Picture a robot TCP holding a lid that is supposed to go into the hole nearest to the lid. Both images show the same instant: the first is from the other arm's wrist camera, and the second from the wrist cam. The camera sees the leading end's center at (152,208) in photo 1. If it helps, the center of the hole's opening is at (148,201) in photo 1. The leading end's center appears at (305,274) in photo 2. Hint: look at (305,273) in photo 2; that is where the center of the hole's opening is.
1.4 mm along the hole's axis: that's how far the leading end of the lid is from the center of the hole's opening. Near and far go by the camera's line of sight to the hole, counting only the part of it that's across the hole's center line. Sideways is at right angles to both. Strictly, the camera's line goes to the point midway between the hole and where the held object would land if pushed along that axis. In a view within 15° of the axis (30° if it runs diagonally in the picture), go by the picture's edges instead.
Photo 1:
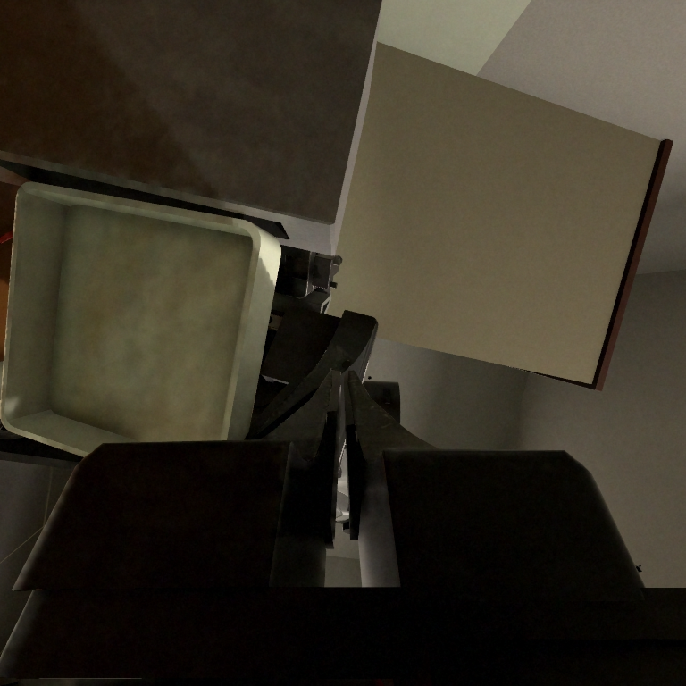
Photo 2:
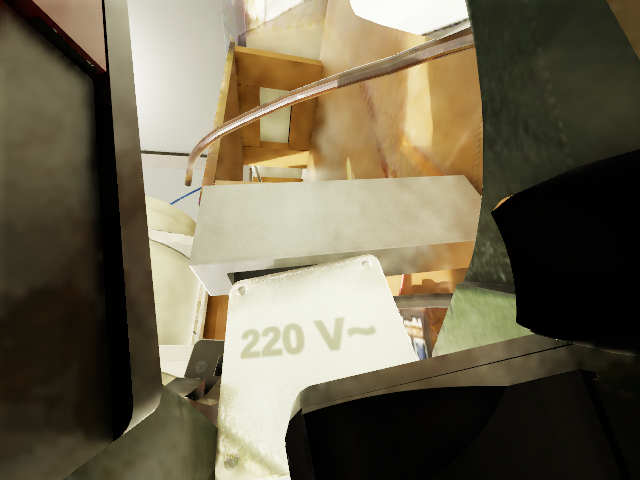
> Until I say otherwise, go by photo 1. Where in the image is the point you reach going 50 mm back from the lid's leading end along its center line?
(132,367)

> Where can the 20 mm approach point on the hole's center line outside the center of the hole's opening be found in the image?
(136,268)

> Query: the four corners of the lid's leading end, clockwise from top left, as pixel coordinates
(22,179), (258,222), (280,236), (73,197)

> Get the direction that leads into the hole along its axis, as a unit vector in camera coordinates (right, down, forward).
[0.21, -0.98, -0.05]

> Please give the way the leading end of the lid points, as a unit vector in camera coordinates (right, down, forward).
[0.21, -0.97, -0.13]

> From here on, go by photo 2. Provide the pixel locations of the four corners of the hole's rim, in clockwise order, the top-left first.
(226,273), (378,258), (370,273), (233,288)

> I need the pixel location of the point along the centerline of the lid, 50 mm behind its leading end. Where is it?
(319,372)

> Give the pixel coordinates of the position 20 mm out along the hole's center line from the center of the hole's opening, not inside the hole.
(310,306)

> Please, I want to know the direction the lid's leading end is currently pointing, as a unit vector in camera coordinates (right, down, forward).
[-0.16, -0.75, 0.64]

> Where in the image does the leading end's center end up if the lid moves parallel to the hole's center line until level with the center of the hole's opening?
(304,271)

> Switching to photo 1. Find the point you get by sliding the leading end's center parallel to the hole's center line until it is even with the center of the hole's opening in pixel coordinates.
(153,203)

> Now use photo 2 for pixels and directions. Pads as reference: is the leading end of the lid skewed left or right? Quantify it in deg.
right, 1.2 degrees

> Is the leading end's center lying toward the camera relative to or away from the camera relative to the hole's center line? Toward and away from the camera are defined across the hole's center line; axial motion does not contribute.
toward

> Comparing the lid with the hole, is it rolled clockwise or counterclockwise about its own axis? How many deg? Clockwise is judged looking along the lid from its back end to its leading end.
counterclockwise, 11.3 degrees

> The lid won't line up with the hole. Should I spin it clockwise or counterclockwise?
Spin it 11.3° clockwise.

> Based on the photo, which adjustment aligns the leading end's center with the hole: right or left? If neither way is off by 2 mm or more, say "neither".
neither

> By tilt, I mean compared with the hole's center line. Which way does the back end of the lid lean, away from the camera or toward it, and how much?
Toward the camera, 4.7 degrees.

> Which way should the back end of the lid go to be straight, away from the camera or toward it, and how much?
Away from the camera, 4.7 degrees.

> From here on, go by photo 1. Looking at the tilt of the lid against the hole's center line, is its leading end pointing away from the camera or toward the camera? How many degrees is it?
toward, 3.8 degrees

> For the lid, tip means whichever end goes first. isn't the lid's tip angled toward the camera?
yes
